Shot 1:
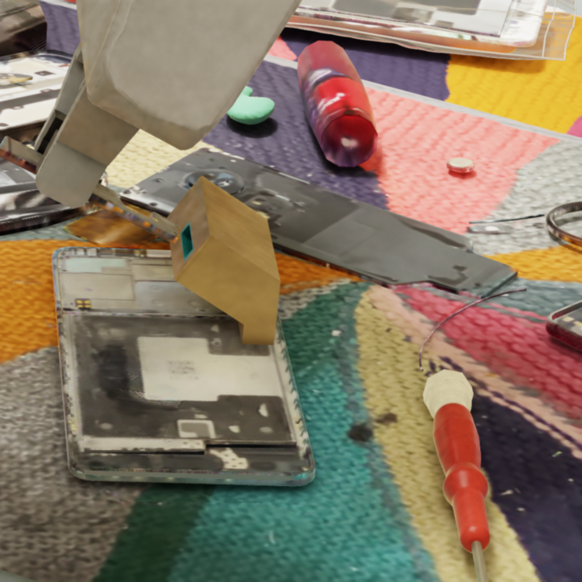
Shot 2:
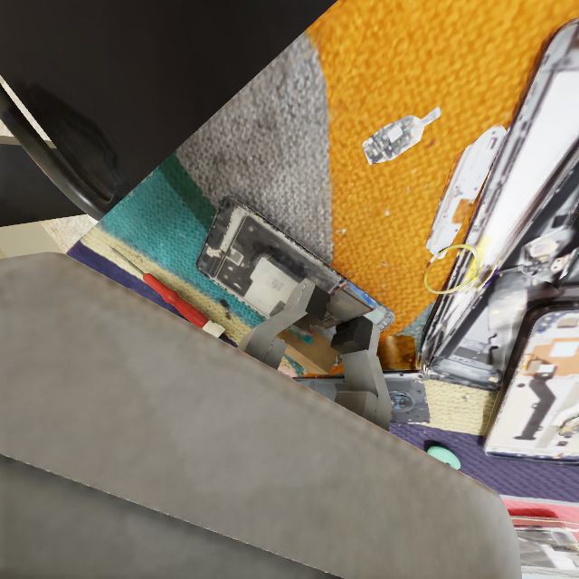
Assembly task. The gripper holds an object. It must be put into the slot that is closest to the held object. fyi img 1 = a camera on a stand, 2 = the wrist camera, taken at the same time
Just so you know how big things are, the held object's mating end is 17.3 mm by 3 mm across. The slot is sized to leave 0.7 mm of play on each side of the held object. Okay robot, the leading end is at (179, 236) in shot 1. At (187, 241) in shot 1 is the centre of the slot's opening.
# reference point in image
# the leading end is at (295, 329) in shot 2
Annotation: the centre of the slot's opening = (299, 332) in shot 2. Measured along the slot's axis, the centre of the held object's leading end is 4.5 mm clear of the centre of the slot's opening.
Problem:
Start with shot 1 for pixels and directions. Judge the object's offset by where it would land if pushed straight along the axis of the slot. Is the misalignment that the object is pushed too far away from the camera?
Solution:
No
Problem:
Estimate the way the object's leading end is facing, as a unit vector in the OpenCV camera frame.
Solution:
[0.86, 0.45, 0.23]
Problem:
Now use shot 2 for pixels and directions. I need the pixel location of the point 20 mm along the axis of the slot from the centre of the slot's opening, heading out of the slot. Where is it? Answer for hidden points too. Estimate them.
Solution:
(310, 327)
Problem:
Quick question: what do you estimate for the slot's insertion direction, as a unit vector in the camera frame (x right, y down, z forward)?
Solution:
[-0.31, 0.32, 0.90]
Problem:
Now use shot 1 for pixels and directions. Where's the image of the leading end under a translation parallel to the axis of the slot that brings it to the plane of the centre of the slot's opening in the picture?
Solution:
(190, 243)
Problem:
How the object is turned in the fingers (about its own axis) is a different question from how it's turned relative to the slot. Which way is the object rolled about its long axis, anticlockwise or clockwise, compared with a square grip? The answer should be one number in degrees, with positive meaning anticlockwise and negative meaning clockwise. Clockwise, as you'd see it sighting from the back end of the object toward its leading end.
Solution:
-1
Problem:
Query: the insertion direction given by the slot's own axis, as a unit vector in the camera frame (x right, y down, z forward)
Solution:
[0.78, 0.51, 0.35]
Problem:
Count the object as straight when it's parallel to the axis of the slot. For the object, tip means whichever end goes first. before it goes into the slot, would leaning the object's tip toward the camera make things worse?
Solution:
yes
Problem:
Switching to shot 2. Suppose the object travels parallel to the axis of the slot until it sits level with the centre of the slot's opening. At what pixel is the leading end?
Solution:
(292, 330)
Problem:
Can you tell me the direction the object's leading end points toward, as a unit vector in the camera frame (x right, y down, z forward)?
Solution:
[-0.44, 0.37, 0.82]
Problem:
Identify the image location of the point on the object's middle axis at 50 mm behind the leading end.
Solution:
(341, 307)
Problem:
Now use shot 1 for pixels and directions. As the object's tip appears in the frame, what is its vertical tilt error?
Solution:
Tip tilted up
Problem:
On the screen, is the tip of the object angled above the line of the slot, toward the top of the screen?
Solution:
Yes
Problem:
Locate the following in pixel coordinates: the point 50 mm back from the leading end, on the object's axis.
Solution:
(44, 166)
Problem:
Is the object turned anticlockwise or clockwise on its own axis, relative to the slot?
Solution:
anticlockwise
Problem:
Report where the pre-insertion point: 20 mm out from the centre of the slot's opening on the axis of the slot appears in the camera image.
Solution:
(138, 209)
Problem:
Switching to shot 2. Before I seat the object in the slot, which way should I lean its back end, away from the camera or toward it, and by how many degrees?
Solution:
Toward the camera, by 9 degrees.
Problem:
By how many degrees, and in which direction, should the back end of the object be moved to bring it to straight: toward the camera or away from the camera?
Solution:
9°, toward the camera
